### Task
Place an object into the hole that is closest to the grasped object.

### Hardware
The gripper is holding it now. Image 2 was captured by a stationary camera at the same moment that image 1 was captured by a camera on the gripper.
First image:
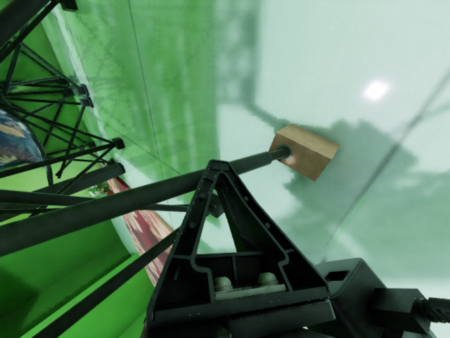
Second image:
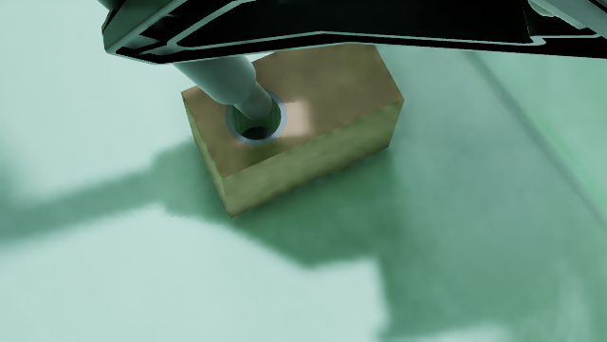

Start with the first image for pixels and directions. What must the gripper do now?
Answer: Tilt the object's tail end 14.8° to the right and 3.0° toward the bottom of the picture, pivoting on its leading end. Move the object 1.3 mm to the left and 0.9 mm toward the bottom of the picture. Then slide it straight in.
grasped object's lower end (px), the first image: (284, 152)
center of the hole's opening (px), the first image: (283, 152)
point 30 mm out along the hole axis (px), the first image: (269, 163)
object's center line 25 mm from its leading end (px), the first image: (265, 158)
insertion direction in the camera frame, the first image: [0.65, -0.39, 0.65]
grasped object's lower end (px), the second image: (257, 105)
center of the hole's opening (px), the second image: (256, 116)
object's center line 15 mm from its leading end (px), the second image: (241, 89)
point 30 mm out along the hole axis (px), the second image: (252, 66)
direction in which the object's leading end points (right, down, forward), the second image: [0.21, 0.18, 0.96]
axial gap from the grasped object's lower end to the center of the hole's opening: 3.3 mm
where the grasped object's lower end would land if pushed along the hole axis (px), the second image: (258, 110)
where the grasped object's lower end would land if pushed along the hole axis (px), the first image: (285, 151)

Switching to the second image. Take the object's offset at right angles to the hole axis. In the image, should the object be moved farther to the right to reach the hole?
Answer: No

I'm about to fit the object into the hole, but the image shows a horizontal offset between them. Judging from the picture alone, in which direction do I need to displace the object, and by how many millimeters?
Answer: Left, 0.6 mm.
